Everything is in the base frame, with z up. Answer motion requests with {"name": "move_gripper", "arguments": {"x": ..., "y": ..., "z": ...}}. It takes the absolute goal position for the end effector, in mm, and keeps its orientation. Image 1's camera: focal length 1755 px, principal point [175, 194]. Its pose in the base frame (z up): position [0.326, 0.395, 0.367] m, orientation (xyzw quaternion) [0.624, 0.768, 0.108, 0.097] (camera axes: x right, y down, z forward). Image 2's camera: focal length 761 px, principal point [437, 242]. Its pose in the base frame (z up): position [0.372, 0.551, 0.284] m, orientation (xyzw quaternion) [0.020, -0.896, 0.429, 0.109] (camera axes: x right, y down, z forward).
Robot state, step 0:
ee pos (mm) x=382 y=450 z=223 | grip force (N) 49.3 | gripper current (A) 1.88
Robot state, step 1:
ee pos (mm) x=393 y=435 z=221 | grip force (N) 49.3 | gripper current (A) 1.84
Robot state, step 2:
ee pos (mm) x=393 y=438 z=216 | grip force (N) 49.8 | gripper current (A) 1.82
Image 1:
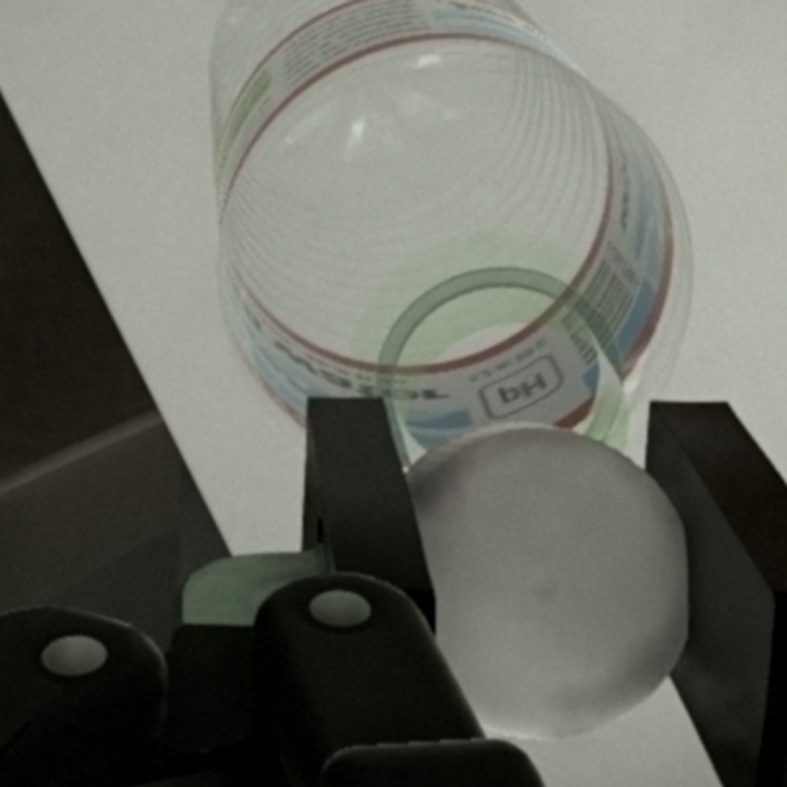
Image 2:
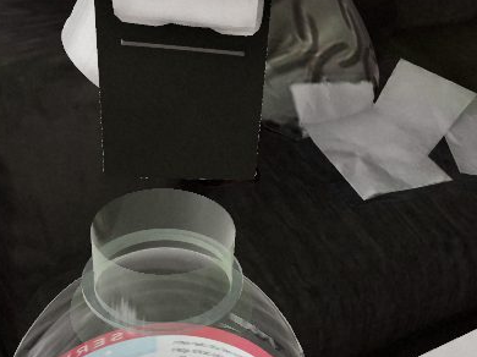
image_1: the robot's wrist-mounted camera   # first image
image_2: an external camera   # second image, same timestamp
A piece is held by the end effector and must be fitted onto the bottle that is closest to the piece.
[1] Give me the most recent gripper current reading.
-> 1.82 A
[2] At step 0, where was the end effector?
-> x=382 y=450 z=223
